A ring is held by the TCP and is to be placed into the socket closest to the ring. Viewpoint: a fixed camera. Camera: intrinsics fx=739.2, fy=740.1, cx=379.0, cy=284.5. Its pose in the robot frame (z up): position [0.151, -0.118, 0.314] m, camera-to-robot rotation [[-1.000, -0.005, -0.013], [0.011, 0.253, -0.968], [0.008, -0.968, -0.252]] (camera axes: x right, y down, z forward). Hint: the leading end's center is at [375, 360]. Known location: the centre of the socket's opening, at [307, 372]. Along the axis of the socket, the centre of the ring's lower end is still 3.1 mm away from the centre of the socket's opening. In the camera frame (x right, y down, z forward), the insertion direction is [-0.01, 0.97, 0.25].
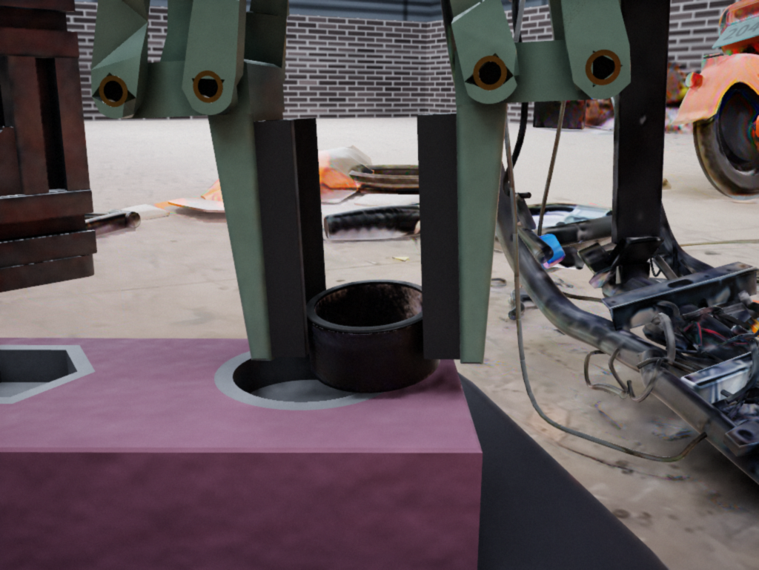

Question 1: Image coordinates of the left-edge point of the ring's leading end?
[310, 366]
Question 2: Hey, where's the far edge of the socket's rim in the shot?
[310, 347]
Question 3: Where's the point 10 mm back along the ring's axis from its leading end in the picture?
[372, 320]
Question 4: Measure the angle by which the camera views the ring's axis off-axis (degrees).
62.6
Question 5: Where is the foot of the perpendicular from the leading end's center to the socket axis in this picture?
[307, 359]
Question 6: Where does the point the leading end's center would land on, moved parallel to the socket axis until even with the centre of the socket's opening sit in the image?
[375, 373]
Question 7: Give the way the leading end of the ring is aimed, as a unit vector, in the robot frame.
[-0.08, -0.12, -0.99]
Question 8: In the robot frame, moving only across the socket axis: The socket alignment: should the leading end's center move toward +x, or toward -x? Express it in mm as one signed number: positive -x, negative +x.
-15.6
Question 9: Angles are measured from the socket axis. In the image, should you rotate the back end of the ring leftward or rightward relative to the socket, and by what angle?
Rightward, 4.6°
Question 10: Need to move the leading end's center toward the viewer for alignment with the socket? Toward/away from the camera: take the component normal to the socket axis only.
No
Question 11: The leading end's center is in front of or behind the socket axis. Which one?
In front
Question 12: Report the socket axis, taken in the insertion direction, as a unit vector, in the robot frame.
[0.00, 0.00, -1.00]
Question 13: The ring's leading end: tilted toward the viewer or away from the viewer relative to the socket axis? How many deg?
6.7 deg away
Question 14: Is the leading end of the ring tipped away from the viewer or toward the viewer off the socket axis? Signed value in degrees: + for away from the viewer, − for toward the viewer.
+6.7
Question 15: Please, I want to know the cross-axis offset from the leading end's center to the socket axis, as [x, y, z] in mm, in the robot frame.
[15.6, -0.6, 0.0]
